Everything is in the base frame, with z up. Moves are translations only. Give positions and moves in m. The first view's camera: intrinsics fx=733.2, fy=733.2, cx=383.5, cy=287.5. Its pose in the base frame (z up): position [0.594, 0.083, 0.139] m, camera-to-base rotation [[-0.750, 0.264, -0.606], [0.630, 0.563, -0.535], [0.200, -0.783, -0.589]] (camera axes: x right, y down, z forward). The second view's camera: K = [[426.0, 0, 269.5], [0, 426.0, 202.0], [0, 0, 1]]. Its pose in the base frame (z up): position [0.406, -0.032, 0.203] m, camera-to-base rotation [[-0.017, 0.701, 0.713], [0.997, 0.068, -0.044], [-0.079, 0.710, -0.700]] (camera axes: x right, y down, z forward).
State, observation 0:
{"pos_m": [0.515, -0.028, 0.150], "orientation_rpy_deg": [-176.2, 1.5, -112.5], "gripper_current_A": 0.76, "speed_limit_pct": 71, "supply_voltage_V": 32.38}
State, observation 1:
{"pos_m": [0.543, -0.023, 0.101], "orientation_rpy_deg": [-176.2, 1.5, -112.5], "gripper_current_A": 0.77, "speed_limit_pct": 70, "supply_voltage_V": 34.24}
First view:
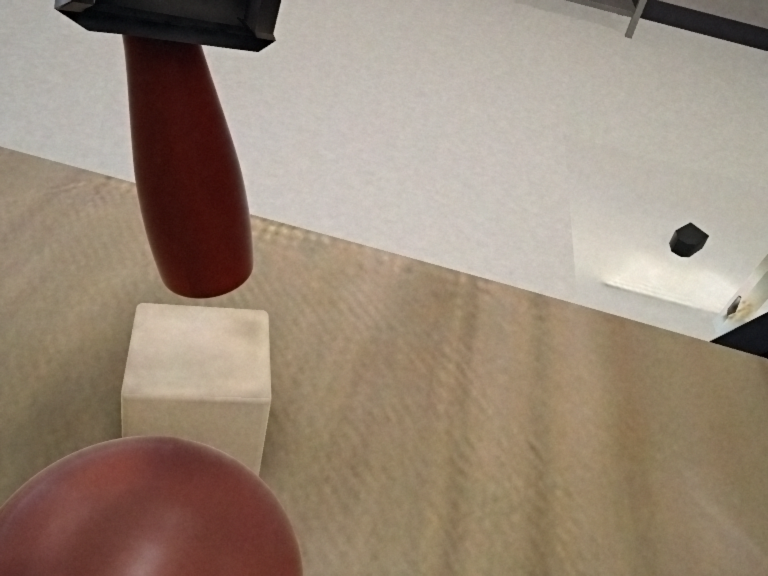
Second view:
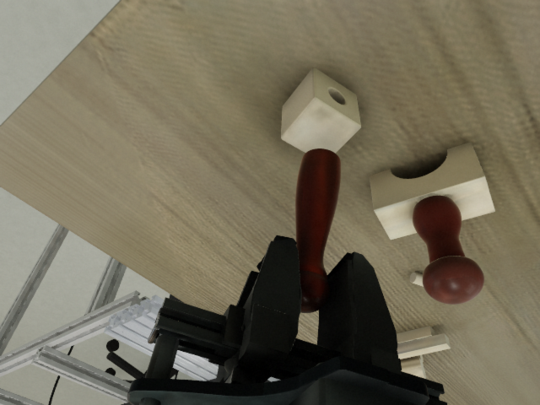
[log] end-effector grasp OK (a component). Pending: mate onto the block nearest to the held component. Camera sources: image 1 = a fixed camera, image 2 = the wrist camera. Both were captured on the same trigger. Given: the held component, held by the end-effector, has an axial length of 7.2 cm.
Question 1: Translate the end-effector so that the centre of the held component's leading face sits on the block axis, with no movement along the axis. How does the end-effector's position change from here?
[0.000, 0.000, 0.000]
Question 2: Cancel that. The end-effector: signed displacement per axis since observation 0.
[0.028, 0.005, -0.049]
